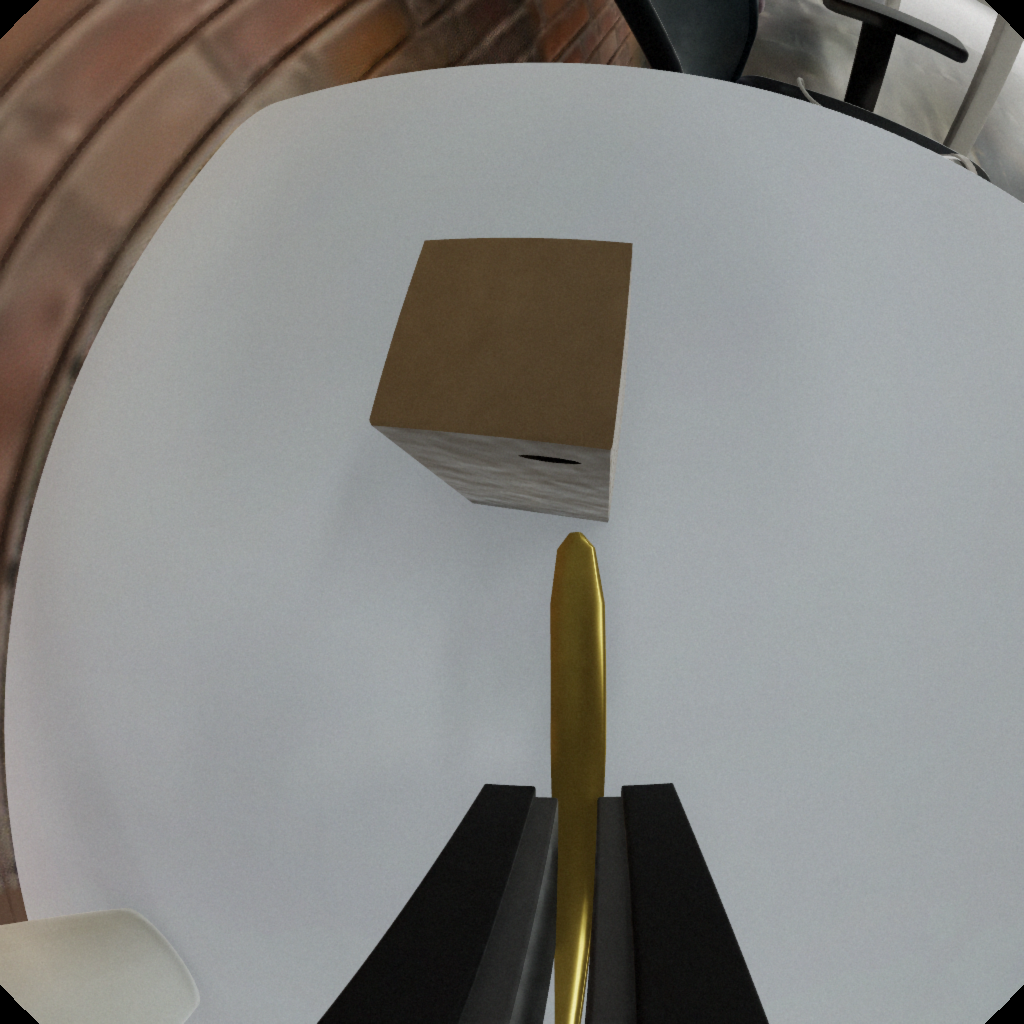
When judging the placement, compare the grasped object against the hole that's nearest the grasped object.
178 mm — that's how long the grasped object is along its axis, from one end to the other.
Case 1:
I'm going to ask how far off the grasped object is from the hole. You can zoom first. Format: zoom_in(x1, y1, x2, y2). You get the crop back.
zoom_in(350, 340, 750, 740)
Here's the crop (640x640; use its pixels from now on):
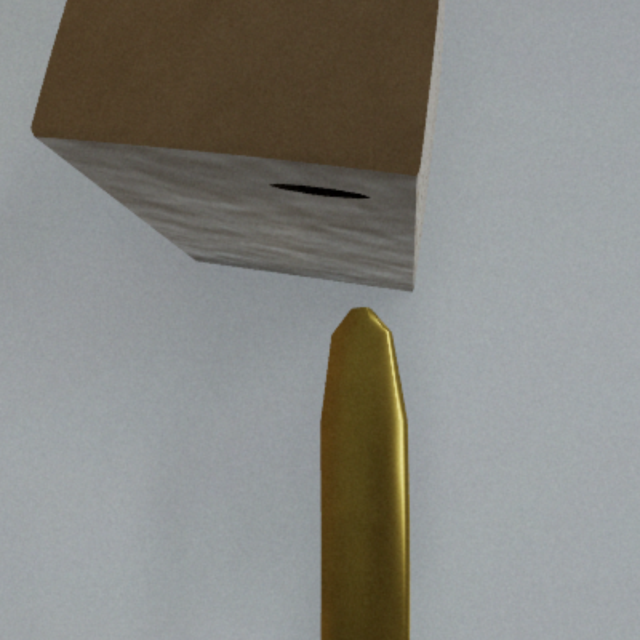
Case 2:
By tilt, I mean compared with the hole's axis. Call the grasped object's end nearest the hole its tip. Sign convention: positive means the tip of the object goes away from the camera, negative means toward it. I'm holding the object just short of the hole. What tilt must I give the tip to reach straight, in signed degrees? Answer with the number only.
-2
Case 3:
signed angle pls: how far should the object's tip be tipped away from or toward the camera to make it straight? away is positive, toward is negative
-2°
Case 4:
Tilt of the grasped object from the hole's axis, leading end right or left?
Left
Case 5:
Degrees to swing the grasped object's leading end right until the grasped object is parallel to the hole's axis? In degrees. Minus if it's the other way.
11
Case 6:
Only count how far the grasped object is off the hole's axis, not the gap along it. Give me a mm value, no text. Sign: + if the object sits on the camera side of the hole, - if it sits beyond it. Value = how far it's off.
-5.7
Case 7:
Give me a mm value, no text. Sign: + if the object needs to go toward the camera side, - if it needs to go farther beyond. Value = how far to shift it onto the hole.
5.7
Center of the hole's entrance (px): (319, 191)
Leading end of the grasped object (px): (360, 308)
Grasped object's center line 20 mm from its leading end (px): (365, 561)
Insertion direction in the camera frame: [0.17, -0.97, 0.15]
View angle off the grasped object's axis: 81 degrees
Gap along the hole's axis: 0.0074 m
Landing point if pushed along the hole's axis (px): (374, 219)
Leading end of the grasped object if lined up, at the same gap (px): (303, 288)
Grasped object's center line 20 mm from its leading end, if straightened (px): (317, 556)
